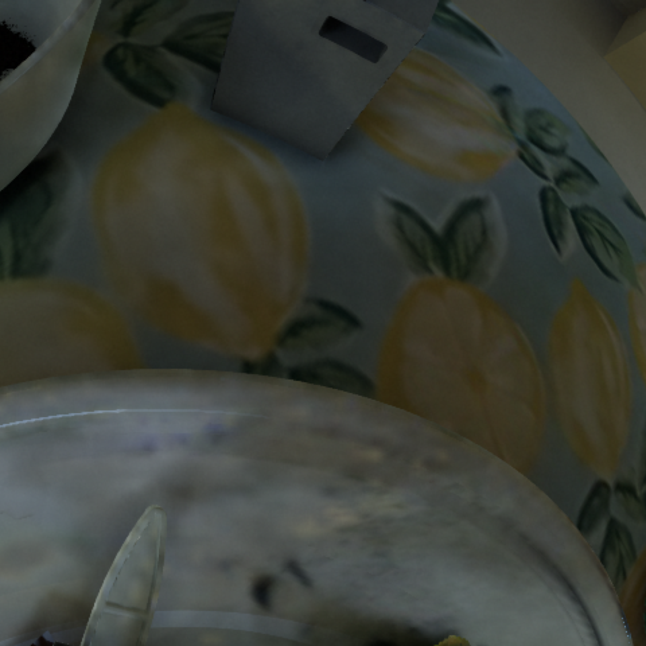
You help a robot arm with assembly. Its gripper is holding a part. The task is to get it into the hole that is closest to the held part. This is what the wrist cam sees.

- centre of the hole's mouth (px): (352, 39)
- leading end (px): (158, 506)
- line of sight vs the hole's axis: 39°
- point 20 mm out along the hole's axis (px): (329, 83)
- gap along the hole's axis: 120.7 mm
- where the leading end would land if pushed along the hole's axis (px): (367, 57)
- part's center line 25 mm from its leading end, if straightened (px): (109, 620)
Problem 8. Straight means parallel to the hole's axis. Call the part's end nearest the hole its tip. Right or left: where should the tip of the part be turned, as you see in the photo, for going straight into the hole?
right
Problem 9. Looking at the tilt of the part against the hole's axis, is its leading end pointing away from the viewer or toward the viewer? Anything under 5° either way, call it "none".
none
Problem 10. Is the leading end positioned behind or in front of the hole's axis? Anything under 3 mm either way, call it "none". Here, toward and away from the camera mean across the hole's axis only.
behind
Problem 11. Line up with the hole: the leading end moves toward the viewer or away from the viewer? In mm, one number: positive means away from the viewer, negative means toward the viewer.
-3.6
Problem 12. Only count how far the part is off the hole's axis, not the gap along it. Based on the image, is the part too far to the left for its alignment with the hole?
No
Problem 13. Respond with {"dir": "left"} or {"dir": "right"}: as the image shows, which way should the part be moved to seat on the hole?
{"dir": "left"}
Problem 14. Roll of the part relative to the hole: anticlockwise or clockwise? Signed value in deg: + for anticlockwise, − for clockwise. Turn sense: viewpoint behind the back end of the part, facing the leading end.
-10
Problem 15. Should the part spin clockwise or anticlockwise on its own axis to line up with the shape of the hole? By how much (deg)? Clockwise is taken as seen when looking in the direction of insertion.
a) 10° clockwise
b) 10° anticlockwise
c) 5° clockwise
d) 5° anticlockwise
b
